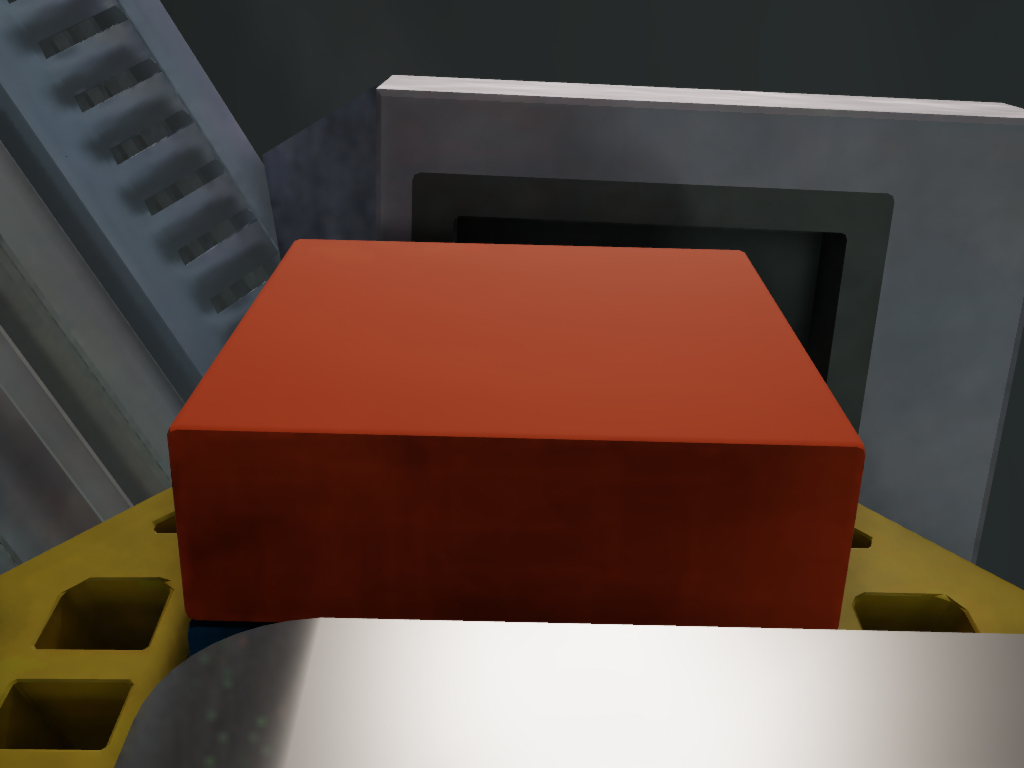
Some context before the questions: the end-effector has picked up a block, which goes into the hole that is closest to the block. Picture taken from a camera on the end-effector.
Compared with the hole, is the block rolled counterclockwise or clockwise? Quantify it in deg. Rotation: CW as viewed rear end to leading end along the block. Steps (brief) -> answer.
Across its leading end, its midline runs from (303, 440) to (724, 451)
Matched to the hole, that would run from (303, 436) to (724, 455)
So it's rolled about 1° counterclockwise
=> counterclockwise, 1 degree
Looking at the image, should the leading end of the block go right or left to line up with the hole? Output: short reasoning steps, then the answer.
Leading end at (514, 446), hole at (635, 408)
Gap along the axis ≈ 23.2 mm
Pushed straight in, it lands at (514, 386)
Its miss has a component of 116.7 px left
Scale that way ≈ 6.6 px/mm
Offset = 116.7 / 6.6 = 17.7 mm
=> right
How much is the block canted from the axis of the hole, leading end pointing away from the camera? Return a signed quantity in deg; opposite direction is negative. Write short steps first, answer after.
If it were straight, the block would be seen about 23° from end-on
It's seen about 26° from end-on
Its rear end leans 26 - 23 = 3° farther from the camera, so its leading end points closer to the camera
=> -3
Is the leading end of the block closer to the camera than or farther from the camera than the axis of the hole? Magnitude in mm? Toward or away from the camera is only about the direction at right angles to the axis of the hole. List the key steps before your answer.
Leading end at (514, 446), hole at (635, 408)
Gap along the axis ≈ 23.2 mm
Pushed straight in, it lands at (514, 386)
Its miss has a component of 37.1 px closer to the camera
Scale that way ≈ 6.17 px/mm
Offset = 37.1 / 6.17 = 6.0 mm
=> closer, 6.0 mm
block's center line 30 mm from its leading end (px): (511, 566)
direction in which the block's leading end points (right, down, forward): [0.01, -0.39, 0.92]
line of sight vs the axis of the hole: 22 degrees
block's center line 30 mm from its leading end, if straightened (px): (513, 553)
